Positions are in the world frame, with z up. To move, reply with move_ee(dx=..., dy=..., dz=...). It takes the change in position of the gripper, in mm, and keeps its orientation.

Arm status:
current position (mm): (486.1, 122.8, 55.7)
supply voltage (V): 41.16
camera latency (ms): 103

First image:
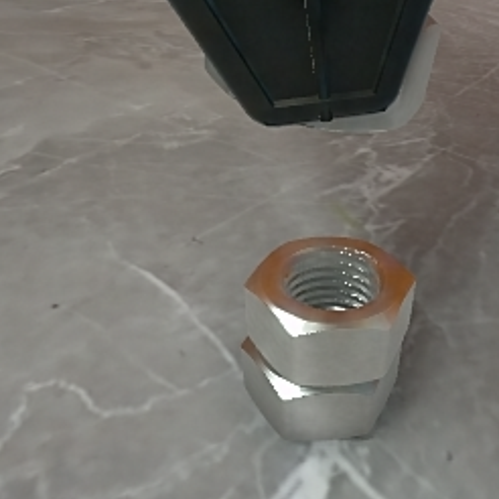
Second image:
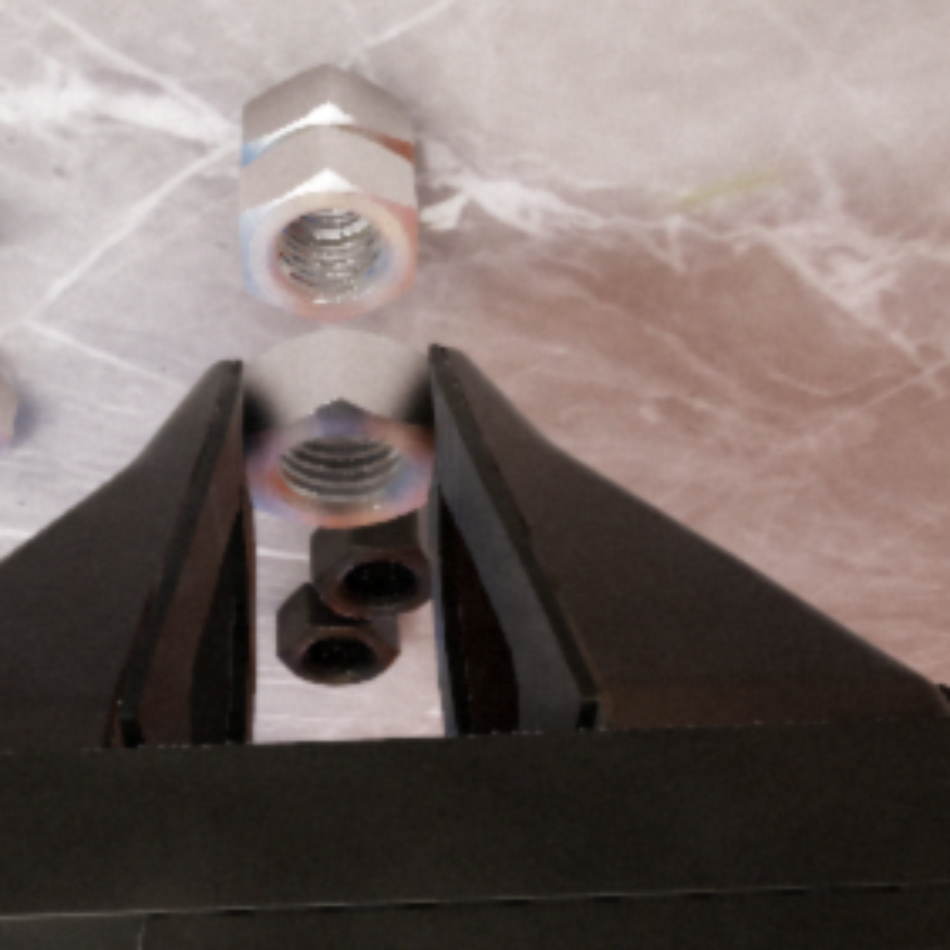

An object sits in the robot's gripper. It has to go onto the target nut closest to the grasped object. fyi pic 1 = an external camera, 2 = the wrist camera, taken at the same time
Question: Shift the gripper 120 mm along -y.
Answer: move_ee(dx=0.0, dy=-120.0, dz=0.0)
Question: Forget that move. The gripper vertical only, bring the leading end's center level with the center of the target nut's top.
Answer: move_ee(dx=0.0, dy=0.0, dz=-27.1)
